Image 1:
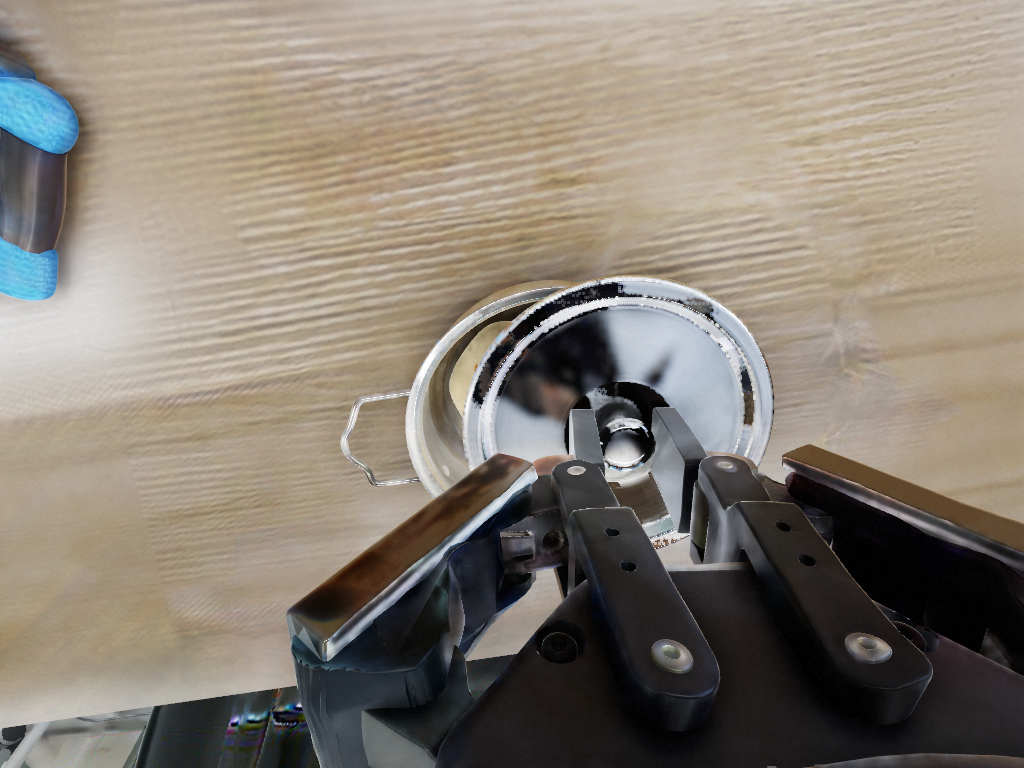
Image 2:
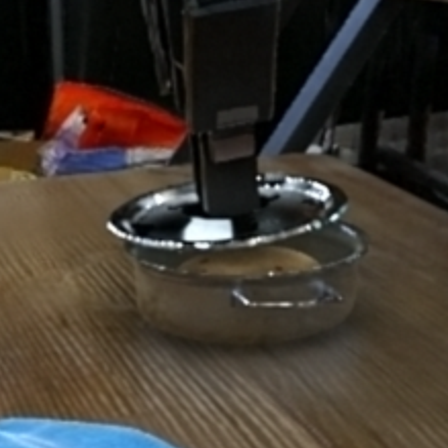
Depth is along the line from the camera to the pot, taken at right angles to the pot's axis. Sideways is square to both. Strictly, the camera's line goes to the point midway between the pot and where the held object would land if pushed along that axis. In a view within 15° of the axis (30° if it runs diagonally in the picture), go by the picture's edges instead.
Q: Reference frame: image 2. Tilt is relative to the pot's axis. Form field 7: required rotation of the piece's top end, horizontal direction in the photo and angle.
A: Right, 4°
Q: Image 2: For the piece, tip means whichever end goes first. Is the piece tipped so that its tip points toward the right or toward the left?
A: Its tip points toward the right.
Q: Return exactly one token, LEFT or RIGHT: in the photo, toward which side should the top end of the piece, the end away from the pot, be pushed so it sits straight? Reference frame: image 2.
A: RIGHT
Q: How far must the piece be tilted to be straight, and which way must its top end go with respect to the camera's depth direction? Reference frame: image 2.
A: 3 degrees, top end away from the camera
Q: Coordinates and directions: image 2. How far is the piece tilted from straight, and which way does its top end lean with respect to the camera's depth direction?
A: 3 degrees, top end toward the camera
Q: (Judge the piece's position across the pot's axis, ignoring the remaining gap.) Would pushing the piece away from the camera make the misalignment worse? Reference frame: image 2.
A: Yes
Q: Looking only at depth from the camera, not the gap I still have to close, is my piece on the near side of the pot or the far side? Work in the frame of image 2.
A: It's on the far side.
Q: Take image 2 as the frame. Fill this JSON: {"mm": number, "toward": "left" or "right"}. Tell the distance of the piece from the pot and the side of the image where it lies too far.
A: {"mm": 8, "toward": "left"}
